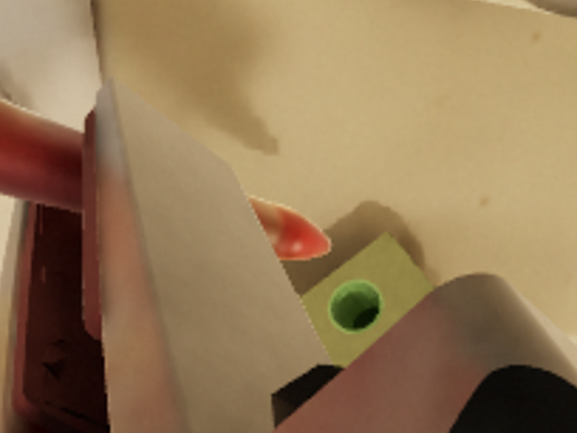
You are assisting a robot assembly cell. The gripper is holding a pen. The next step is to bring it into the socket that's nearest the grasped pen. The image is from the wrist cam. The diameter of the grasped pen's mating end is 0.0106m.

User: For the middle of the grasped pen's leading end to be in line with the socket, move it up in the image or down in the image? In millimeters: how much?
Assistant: down, 3.1 mm
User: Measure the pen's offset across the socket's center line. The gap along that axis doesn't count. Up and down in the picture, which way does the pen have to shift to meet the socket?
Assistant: Down
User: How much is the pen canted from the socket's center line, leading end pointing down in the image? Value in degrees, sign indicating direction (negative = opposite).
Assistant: -16
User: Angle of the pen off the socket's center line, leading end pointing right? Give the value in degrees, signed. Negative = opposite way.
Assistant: 7
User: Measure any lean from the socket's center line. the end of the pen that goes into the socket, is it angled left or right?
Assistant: right
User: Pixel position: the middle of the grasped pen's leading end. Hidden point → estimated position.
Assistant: (322,245)
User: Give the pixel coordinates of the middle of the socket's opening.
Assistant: (355,306)
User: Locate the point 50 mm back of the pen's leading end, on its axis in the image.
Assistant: (194,208)
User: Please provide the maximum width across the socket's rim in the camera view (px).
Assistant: 51 px
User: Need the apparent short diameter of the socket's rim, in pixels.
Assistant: 46 px
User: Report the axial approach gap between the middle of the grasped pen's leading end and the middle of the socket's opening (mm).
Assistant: 32.0 mm
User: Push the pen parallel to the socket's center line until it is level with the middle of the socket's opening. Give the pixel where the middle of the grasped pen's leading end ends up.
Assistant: (360,294)
